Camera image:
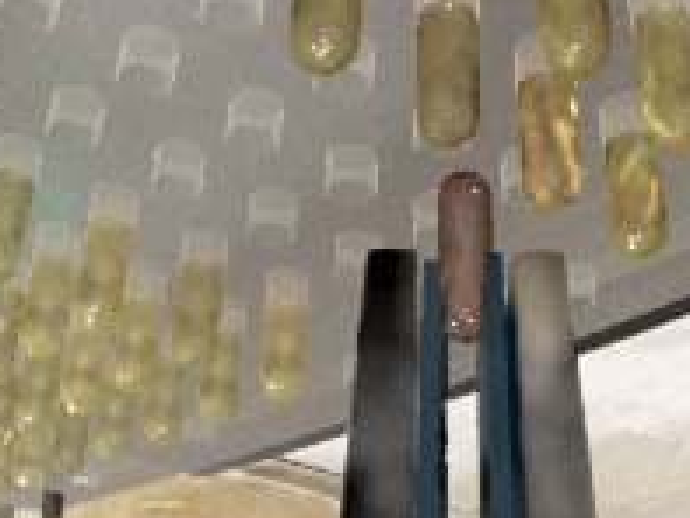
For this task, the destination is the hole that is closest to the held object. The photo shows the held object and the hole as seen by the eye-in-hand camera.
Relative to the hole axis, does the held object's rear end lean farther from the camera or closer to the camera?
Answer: farther
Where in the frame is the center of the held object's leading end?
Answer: (464, 170)
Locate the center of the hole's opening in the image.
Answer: (442, 144)
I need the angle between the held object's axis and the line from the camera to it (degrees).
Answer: 79°
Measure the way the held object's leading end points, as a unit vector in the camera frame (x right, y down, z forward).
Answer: [-0.01, -0.95, 0.32]
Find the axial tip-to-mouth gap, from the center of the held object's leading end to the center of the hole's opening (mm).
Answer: 3.5 mm
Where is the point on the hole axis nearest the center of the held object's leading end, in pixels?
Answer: (442, 170)
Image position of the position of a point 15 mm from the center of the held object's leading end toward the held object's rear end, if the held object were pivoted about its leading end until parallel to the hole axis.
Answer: (466, 289)
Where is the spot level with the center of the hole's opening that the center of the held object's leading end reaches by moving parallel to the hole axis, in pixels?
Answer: (464, 144)
